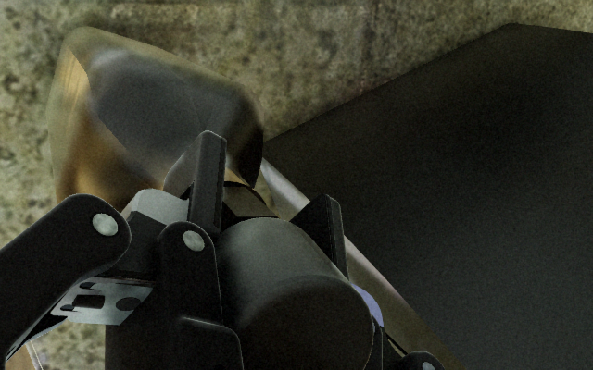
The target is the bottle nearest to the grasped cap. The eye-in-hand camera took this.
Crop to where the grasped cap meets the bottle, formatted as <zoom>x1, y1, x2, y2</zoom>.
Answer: <zoom>110, 110, 370, 370</zoom>
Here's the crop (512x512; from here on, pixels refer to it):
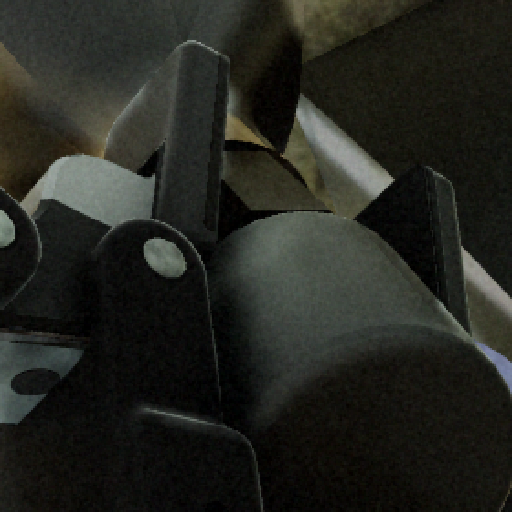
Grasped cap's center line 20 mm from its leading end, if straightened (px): (350, 402)
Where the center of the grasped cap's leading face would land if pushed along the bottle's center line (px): (284, 320)
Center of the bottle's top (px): (281, 302)
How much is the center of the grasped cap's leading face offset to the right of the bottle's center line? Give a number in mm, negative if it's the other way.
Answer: 0.4
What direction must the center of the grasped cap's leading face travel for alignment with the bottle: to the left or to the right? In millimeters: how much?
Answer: 0.4 mm left
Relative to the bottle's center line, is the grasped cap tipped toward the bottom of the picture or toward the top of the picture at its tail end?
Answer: Down
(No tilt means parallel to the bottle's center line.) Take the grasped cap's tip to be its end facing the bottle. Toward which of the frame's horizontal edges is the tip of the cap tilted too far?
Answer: Toward the top edge
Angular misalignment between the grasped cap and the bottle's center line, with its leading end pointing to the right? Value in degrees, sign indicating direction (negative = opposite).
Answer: 3
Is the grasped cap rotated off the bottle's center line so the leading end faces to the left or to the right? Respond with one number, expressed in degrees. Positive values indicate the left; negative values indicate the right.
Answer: -3
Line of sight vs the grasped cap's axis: 31°
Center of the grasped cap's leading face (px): (289, 327)
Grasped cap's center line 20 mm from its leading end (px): (339, 410)
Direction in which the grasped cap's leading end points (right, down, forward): [-0.32, -0.31, 0.89]
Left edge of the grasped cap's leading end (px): (160, 345)
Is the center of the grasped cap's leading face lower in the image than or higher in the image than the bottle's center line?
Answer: Lower
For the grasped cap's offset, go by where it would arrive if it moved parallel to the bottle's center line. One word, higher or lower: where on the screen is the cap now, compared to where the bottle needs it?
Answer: lower
